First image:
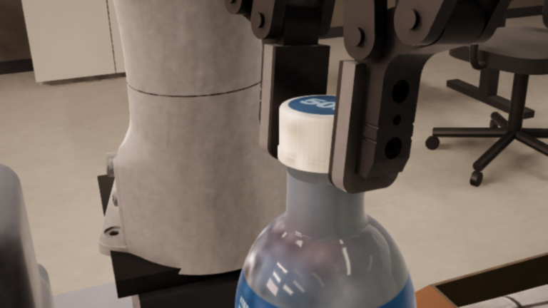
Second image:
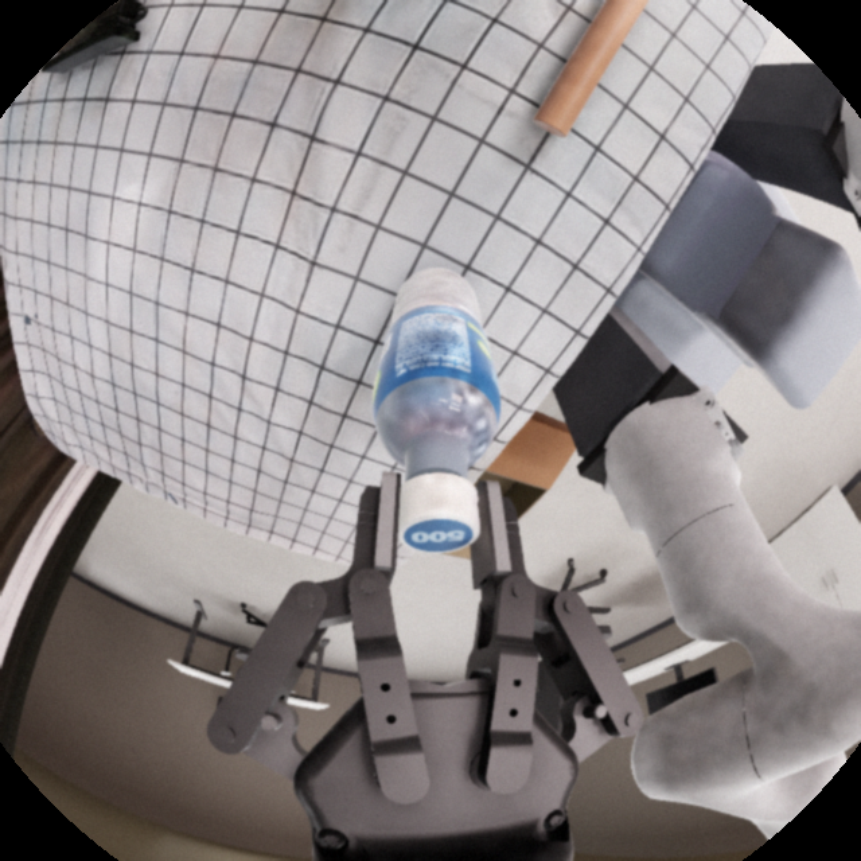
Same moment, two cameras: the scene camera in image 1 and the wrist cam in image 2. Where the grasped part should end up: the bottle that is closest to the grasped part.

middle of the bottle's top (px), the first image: [325, 167]
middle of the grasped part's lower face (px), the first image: [326, 156]
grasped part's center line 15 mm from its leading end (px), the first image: [327, 111]
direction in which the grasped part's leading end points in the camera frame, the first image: [0.00, 0.95, 0.32]
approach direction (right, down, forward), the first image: [0.02, 0.92, 0.39]
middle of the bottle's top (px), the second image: [436, 489]
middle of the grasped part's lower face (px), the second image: [436, 497]
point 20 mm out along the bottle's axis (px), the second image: [436, 532]
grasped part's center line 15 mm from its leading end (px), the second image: [438, 531]
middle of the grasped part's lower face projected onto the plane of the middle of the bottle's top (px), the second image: [436, 490]
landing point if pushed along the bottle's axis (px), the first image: [326, 167]
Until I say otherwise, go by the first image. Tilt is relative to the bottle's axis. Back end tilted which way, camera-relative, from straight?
Away from the camera.
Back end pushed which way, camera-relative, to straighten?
Toward the camera.
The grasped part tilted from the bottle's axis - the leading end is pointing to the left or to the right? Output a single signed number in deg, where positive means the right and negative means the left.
-1
